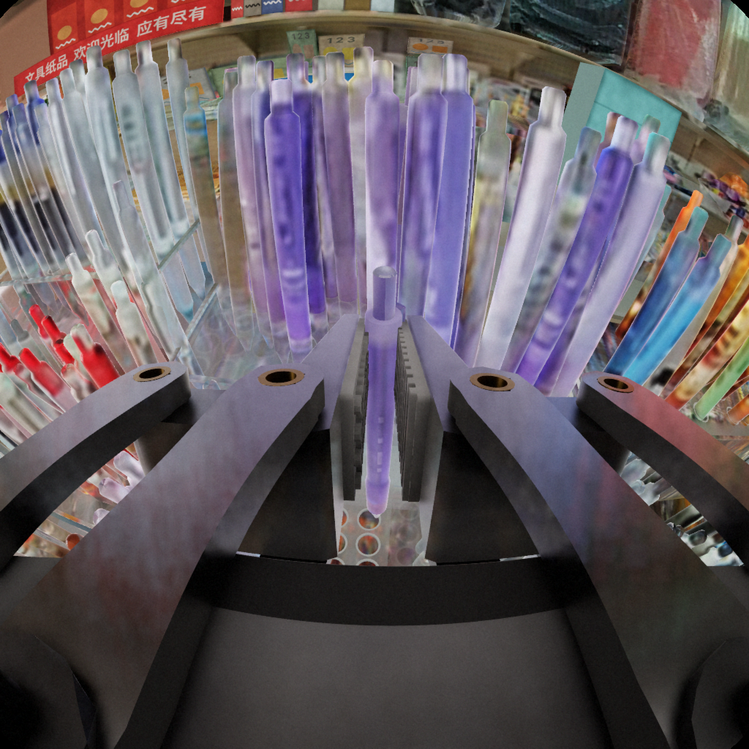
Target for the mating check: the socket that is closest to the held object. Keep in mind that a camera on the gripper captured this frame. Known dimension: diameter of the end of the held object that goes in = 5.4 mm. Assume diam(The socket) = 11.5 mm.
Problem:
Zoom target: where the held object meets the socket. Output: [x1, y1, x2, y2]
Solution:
[310, 460, 410, 560]
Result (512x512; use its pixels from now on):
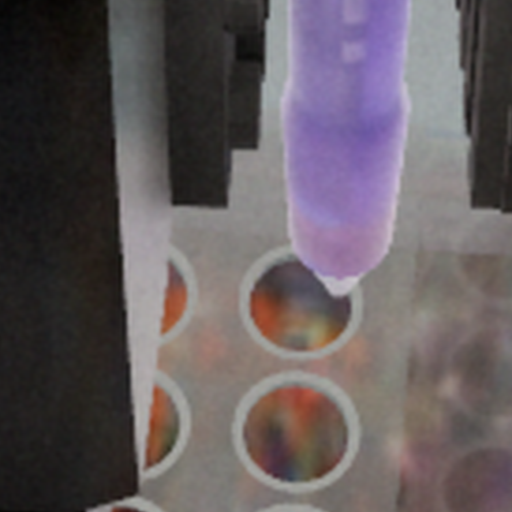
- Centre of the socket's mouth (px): (301, 301)
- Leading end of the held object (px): (338, 292)
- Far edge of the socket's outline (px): (312, 253)
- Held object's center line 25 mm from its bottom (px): (342, 194)
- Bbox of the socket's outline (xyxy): [248, 252, 353, 351]
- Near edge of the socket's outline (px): (289, 350)
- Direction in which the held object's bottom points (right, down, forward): [-0.01, 0.71, 0.70]
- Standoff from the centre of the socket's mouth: 4.4 mm
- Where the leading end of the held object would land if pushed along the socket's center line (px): (335, 302)
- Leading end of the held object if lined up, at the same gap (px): (303, 291)
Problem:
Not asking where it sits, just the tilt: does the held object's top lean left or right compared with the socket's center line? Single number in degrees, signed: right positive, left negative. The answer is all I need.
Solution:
-4
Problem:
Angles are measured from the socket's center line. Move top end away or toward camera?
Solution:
toward
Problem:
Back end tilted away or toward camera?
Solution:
away
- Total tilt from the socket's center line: 8 degrees
